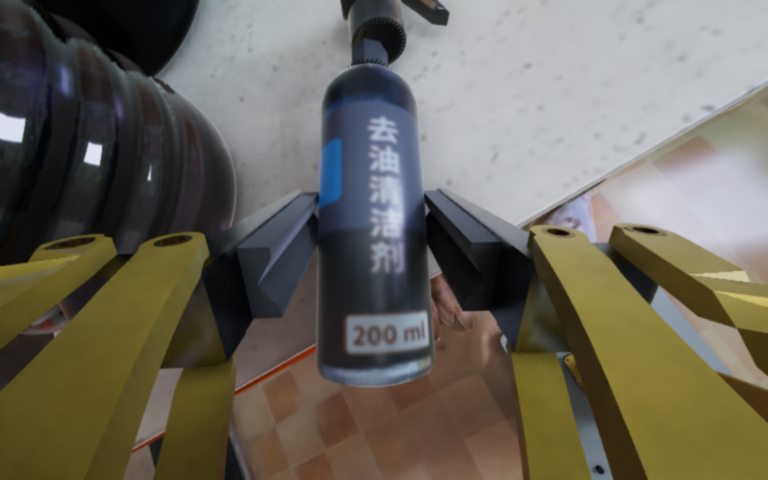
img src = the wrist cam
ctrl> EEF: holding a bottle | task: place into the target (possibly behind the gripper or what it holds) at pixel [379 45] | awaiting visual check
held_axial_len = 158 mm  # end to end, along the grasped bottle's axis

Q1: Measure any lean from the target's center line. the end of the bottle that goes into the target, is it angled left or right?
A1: right

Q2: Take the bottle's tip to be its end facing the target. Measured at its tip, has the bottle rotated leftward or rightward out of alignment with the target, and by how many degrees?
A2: Rightward, 6°

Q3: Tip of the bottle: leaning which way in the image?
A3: Right

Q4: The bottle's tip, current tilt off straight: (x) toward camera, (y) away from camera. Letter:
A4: y

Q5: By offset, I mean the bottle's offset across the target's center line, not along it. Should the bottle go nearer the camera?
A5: Yes

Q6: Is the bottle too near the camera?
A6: No

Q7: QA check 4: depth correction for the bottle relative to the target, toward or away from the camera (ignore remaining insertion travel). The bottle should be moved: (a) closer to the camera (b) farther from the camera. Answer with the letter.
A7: a

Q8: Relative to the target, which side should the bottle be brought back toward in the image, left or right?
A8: Right

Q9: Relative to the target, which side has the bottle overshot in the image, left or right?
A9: Left

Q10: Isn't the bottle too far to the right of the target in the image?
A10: No
